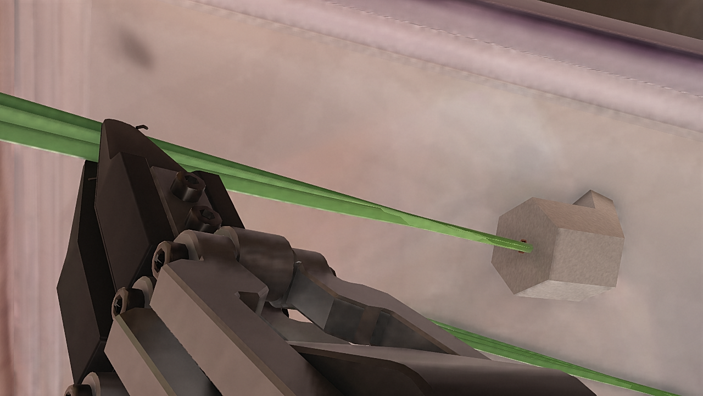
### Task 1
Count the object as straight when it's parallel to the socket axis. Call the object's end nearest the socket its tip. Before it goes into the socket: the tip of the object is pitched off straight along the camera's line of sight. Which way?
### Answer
Away from the lens
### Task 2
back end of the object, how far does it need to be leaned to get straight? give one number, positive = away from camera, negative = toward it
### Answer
+10°
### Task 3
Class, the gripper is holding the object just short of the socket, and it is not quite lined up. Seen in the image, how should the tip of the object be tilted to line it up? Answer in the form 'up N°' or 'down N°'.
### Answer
up 4°
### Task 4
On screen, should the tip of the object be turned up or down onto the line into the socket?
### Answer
up
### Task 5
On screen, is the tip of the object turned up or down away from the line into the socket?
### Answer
down
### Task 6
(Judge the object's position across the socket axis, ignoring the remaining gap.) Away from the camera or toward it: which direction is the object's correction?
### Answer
Away from the camera.
